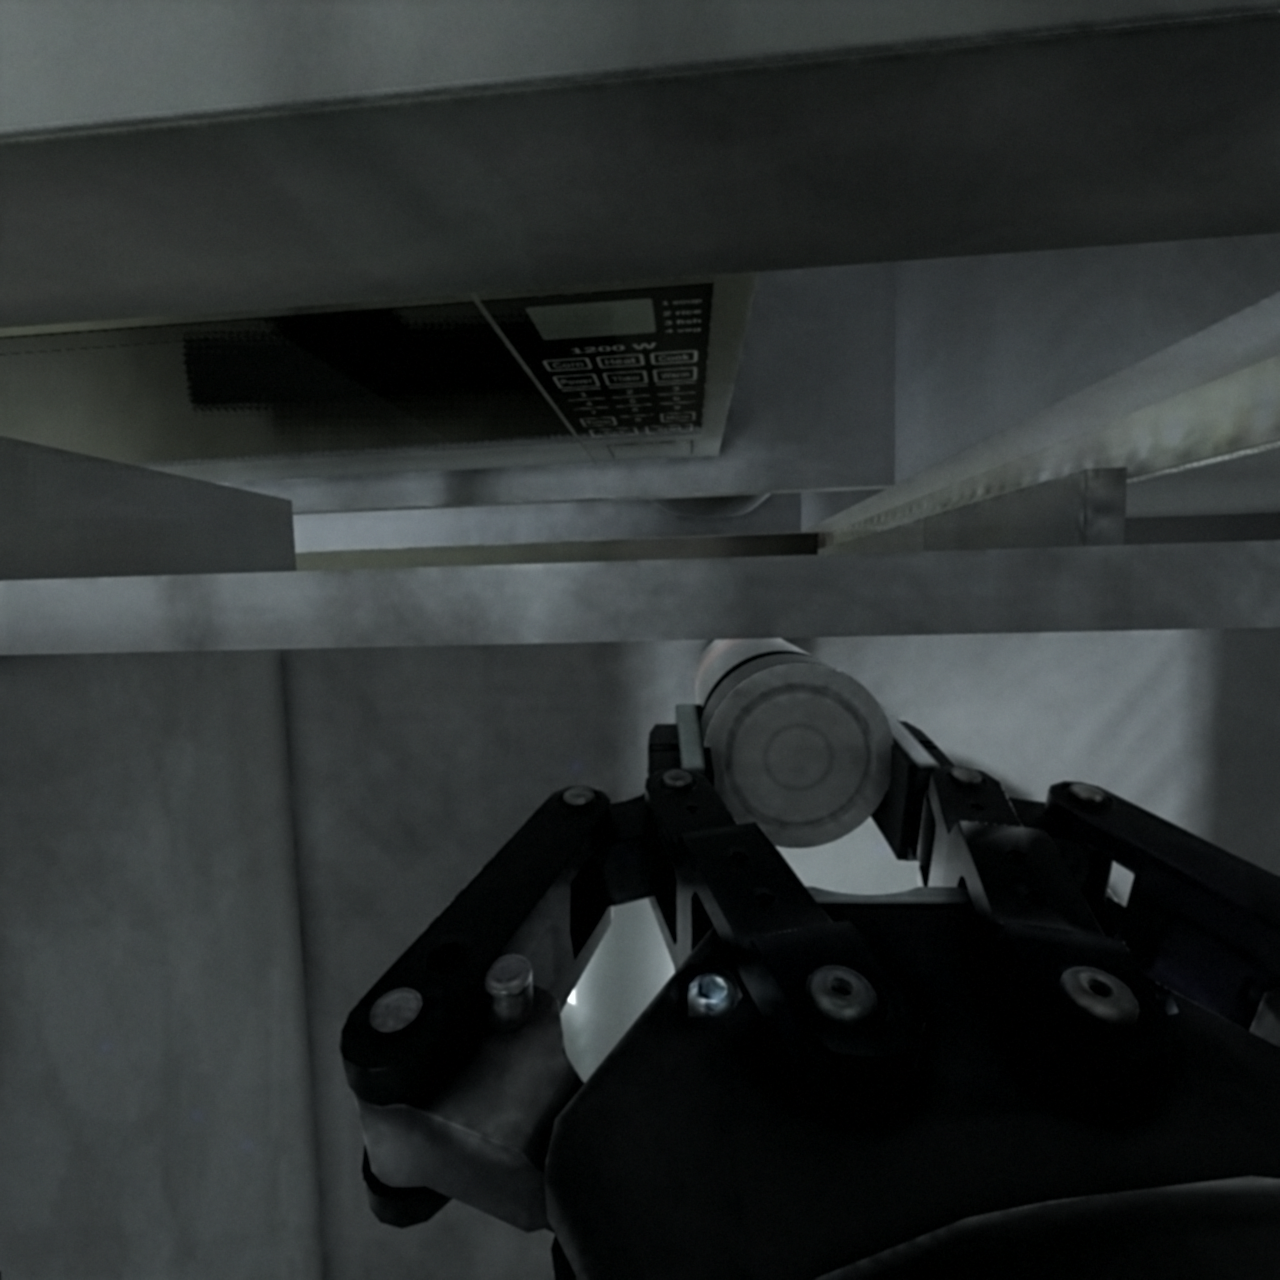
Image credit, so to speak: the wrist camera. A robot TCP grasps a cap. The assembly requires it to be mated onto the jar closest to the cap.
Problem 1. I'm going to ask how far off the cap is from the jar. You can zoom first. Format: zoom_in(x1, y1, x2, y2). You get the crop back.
zoom_in(520, 560, 870, 910)
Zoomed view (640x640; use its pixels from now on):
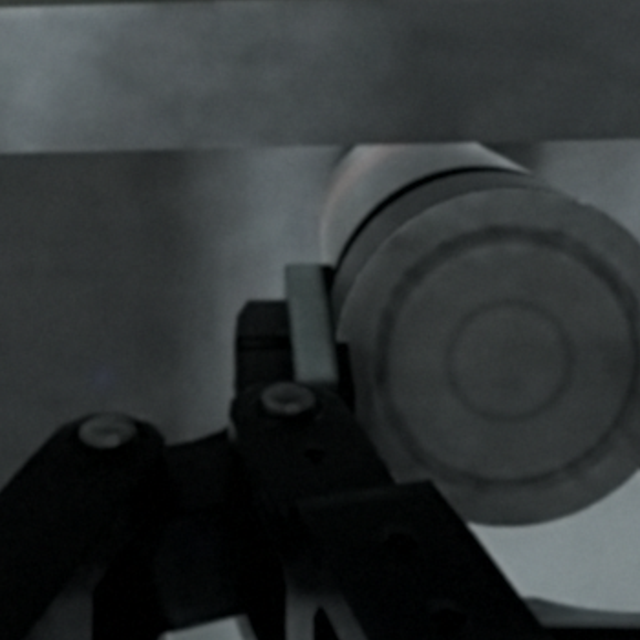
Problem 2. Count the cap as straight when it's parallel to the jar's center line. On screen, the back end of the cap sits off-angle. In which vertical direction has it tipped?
Down
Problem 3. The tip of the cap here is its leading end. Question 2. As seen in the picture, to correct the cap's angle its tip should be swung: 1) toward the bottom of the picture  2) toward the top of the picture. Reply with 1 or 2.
1
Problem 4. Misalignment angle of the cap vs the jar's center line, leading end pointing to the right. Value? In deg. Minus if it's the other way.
-3
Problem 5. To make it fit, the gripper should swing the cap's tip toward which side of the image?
Right
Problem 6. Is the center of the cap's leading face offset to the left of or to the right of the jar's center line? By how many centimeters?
0.02 cm left
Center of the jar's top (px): [478, 316]
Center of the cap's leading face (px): [486, 330]
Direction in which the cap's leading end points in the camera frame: [0.02, -0.13, 0.99]
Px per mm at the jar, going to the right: 7.6
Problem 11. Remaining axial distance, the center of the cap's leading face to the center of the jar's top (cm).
Unclear when looking along the axis: probably 0.00 to 1.20 cm. A side view would help.
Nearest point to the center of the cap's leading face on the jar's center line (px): [488, 331]
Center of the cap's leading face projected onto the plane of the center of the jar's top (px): [477, 315]
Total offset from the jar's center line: 0.02 cm
